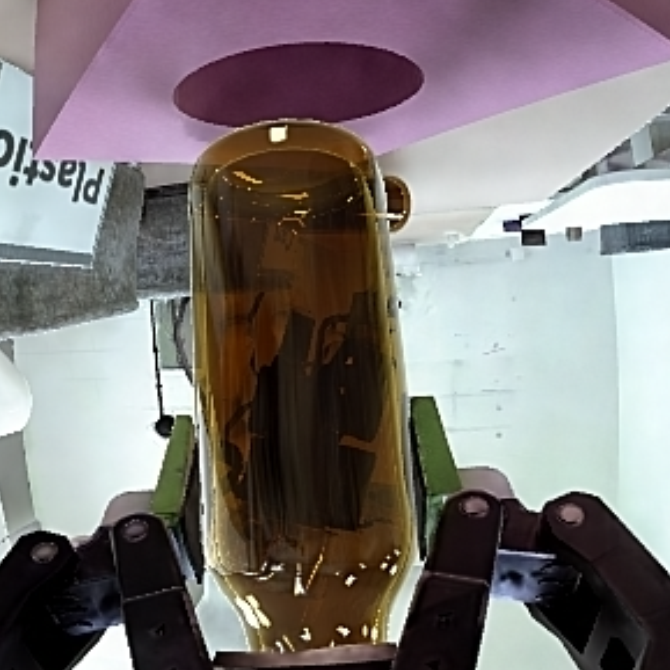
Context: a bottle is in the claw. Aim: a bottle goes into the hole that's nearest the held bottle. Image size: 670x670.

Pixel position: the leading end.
(284, 161)

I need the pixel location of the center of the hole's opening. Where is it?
(298, 93)

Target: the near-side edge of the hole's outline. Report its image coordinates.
(296, 42)

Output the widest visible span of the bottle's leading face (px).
172

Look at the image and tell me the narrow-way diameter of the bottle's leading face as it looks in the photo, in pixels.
83

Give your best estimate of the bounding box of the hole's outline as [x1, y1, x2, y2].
[173, 42, 423, 128]

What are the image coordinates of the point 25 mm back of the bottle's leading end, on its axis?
(290, 244)

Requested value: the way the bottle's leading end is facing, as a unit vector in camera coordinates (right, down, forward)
[-0.07, -0.96, 0.28]

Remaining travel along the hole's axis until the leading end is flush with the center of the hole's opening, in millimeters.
9 mm

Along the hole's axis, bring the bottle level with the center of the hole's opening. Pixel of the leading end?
(281, 130)

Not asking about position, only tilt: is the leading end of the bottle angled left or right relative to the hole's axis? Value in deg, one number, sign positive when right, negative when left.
0

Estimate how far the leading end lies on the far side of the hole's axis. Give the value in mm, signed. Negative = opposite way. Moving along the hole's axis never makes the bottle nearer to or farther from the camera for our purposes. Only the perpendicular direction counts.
31

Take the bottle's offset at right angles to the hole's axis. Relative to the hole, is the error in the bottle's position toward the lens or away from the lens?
Away from the lens

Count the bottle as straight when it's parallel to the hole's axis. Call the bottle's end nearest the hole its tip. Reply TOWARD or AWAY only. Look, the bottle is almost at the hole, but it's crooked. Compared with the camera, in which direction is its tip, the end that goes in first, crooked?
AWAY
